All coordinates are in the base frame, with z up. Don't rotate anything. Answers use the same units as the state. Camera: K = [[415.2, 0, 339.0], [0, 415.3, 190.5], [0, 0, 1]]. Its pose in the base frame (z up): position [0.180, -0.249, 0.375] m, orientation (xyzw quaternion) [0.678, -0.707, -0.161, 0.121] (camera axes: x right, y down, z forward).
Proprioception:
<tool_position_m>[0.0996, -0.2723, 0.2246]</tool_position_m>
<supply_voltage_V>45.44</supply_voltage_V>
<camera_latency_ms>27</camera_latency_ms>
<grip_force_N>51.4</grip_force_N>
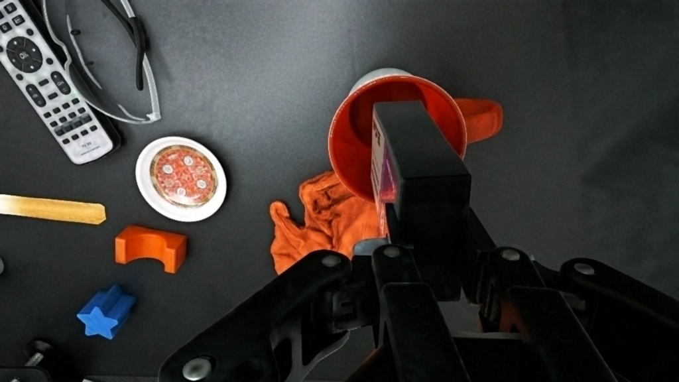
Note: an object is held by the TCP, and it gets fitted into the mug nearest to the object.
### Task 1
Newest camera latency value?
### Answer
27 ms

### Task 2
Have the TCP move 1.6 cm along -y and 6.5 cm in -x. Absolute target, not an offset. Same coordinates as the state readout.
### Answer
[0.0346, -0.2883, 0.2246]

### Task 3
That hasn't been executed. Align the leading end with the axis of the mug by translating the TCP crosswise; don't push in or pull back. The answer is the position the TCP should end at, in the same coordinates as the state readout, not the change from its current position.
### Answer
[0.0962, -0.2739, 0.2246]
